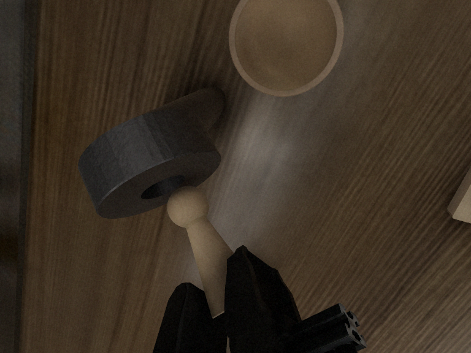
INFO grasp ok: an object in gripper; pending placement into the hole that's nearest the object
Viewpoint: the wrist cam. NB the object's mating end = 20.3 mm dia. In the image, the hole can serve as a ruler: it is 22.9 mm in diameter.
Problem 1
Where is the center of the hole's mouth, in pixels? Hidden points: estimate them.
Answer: [163, 187]
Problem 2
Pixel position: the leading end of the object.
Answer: [179, 189]
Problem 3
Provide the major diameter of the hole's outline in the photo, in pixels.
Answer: 49 px
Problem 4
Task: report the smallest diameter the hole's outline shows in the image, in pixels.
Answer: 14 px
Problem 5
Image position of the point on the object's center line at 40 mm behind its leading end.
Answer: [216, 261]
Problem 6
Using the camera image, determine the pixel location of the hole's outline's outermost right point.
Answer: [185, 177]
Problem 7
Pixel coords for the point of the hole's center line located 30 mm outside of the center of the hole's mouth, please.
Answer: [190, 243]
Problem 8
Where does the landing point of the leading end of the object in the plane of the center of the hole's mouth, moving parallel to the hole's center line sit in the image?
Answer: [177, 184]
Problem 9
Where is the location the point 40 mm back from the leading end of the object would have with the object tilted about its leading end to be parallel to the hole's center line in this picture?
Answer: [216, 262]
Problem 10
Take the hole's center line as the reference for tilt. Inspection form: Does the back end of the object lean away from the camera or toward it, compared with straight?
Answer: The back end leans 6.8° toward the camera.
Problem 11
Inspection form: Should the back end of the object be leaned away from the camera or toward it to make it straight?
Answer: The back end should be leaned 6.8° away from the camera.
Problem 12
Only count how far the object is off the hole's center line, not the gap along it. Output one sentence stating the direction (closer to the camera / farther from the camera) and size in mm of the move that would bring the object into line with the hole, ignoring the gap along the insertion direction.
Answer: Move it 5.3 mm closer to the camera.
